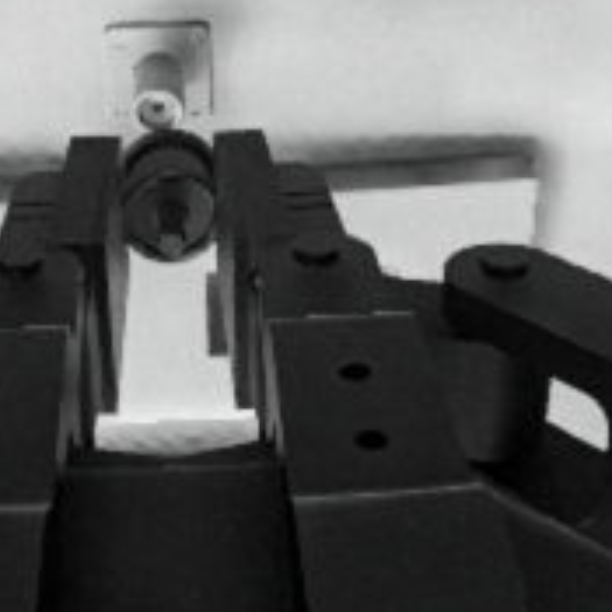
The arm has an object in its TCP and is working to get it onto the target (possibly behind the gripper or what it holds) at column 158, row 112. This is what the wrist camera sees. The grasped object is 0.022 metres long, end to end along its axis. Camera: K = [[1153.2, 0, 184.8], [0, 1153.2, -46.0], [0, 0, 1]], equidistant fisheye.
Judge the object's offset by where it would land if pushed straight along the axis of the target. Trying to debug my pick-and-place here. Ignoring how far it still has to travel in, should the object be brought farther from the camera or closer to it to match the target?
Closer
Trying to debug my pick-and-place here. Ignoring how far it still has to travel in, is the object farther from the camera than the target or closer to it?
Farther
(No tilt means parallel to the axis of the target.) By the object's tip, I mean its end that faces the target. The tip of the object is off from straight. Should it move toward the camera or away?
toward
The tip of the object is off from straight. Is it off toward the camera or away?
away
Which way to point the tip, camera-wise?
Toward the camera.
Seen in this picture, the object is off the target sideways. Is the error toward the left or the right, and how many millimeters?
Toward the right, 1.6 mm
